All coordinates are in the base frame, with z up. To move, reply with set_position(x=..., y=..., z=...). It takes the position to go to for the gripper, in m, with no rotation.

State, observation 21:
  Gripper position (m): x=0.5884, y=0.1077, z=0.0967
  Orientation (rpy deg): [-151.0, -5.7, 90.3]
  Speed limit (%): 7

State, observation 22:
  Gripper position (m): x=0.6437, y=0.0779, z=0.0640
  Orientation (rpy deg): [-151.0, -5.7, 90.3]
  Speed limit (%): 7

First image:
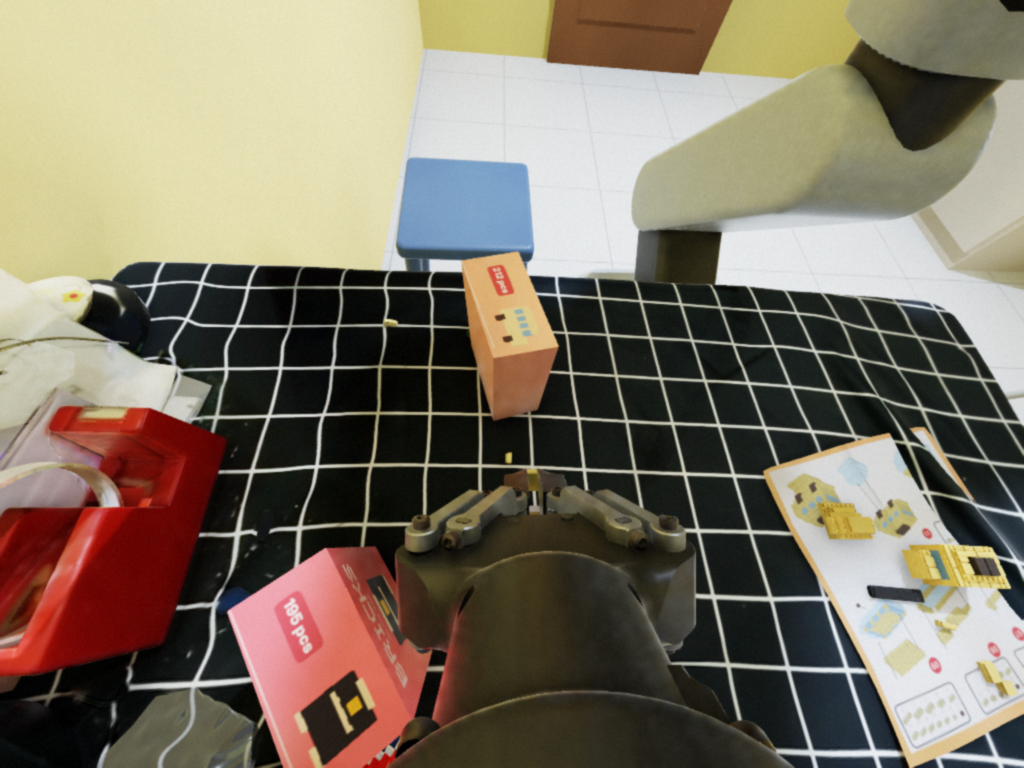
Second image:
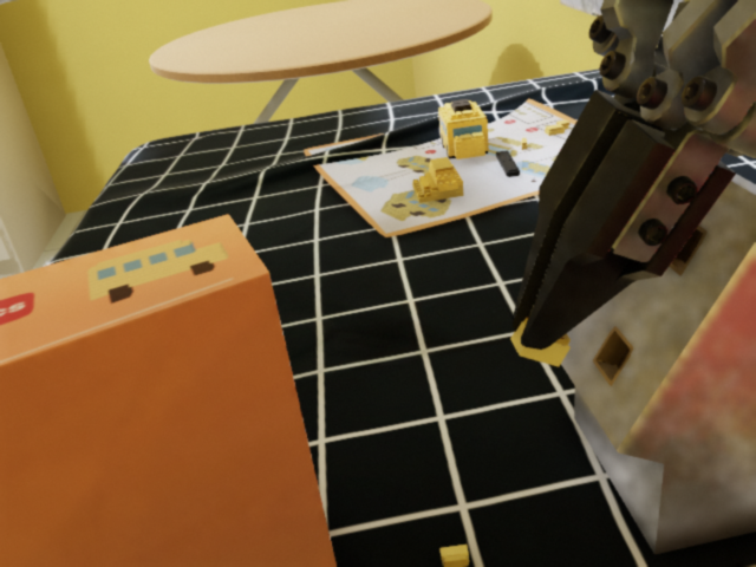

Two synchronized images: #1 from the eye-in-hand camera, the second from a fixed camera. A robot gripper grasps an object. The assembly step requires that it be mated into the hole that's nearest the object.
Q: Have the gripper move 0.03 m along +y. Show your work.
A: Now at x=0.6437, y=0.0779, z=0.0640
Move by x=0.0000, y=0.0300, z=0.0000
x: 0.6437 + 0.0000 = 0.6437
y: 0.0779 + 0.0300 = 0.1079
z: 0.0640 + 0.0000 = 0.0640
Answer: set_position(x=0.6437, y=0.1079, z=0.0640)
